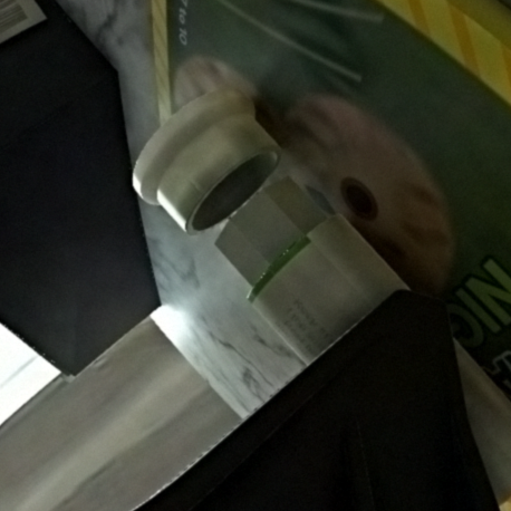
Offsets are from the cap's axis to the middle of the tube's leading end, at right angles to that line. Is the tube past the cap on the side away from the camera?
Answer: Yes

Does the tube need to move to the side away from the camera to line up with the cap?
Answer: No

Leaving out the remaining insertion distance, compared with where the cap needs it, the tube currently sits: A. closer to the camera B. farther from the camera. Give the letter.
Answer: B
